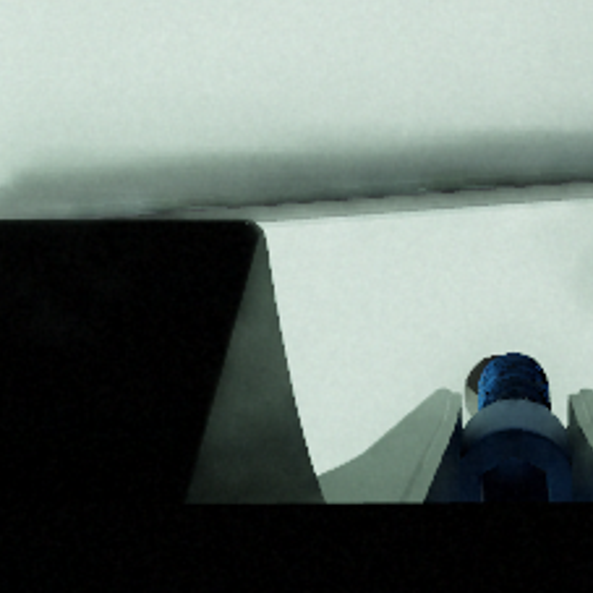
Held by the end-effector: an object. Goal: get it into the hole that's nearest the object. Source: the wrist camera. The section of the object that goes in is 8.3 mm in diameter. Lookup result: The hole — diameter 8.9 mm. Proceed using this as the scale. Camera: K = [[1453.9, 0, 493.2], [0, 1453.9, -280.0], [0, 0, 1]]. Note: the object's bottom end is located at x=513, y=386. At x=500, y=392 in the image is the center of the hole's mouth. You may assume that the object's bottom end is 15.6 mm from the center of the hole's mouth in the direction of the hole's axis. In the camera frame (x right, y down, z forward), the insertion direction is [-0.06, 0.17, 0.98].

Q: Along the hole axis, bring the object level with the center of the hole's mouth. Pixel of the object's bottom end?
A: x=504, y=353
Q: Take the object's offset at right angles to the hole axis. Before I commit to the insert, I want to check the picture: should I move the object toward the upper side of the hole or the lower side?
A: Move it toward the lower side in the picture.
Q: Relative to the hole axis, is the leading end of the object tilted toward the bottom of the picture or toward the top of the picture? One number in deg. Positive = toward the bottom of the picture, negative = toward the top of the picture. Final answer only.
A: -5.2
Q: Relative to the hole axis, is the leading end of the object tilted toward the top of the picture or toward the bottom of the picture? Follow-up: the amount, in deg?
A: Up, 5.2 deg
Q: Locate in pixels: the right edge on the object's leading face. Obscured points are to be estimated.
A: x=549, y=387
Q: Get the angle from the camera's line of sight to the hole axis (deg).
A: 15.2 deg
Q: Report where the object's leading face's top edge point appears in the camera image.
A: x=513, y=349
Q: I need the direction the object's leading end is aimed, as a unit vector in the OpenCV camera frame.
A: [0.02, 0.09, 1.00]
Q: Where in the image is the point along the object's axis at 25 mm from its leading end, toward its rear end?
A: x=513, y=479
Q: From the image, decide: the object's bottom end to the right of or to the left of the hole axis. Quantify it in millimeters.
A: Right, 0.5 mm
